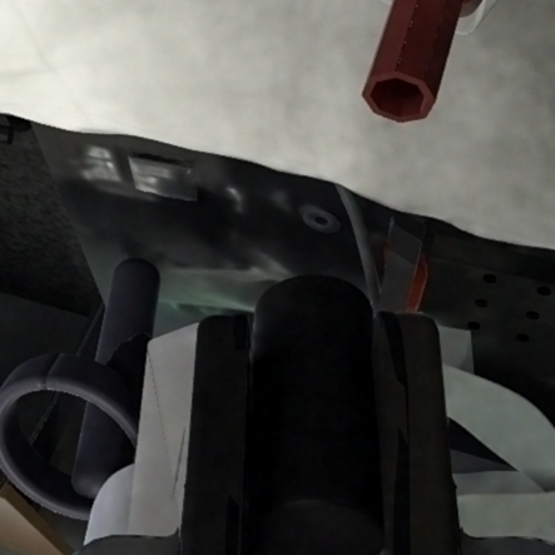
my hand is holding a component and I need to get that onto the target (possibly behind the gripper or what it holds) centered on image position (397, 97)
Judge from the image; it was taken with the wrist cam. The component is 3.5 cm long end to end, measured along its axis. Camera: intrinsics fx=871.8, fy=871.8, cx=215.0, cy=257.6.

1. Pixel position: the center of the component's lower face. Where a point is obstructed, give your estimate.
x=313, y=315
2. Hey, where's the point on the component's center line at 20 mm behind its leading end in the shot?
x=313, y=432
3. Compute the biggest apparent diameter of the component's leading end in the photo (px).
119 px
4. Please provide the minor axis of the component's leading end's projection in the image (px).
80 px
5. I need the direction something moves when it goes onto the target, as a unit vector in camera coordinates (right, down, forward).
[0.32, -0.83, 0.46]
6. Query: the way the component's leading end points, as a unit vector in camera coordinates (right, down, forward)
[0.08, -0.69, 0.72]
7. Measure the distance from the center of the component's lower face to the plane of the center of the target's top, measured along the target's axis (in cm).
4.7 cm
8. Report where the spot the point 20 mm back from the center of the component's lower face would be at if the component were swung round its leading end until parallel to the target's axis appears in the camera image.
x=272, y=445
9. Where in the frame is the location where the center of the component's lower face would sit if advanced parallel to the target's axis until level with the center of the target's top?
x=388, y=75
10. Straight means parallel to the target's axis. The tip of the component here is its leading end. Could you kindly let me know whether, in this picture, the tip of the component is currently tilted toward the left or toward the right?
The tip is tilted toward the left.
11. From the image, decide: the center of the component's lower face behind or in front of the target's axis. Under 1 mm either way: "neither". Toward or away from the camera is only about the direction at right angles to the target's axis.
in front
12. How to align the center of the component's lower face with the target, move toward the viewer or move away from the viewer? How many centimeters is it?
away, 0.5 cm
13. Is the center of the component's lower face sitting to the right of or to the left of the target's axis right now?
left
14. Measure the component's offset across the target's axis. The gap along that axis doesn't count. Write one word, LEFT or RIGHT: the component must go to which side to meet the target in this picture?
RIGHT
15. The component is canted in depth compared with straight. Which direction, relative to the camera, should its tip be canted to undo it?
Toward the camera
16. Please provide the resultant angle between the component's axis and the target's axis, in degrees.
22°
